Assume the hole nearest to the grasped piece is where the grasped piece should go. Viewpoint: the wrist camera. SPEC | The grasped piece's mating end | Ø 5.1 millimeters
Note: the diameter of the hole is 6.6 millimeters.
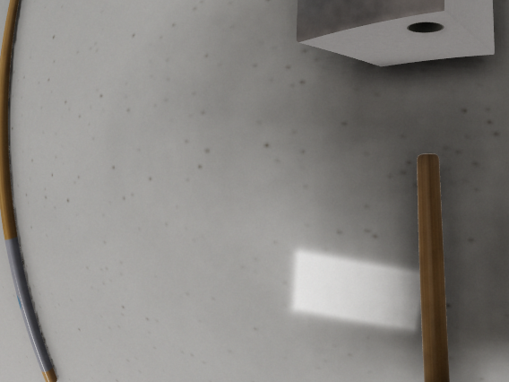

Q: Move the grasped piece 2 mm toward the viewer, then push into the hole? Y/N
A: No. That move goes the wrong way. Tilt the grasped piece's tail end 2° toward the viewer, pivoting on its leading end. Shift the grasped piece 2 mm away from the viewer. Then guide it straight in.
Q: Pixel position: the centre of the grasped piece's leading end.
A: (427, 153)
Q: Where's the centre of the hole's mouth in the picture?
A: (425, 27)
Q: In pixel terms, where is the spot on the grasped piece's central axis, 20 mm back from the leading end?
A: (431, 255)
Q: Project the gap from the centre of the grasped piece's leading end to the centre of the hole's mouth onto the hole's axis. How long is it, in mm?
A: 25 mm
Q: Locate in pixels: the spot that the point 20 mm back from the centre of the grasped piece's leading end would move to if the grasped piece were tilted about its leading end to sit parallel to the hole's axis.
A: (430, 256)
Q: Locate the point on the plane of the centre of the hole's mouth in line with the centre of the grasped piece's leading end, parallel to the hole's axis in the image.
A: (425, 24)
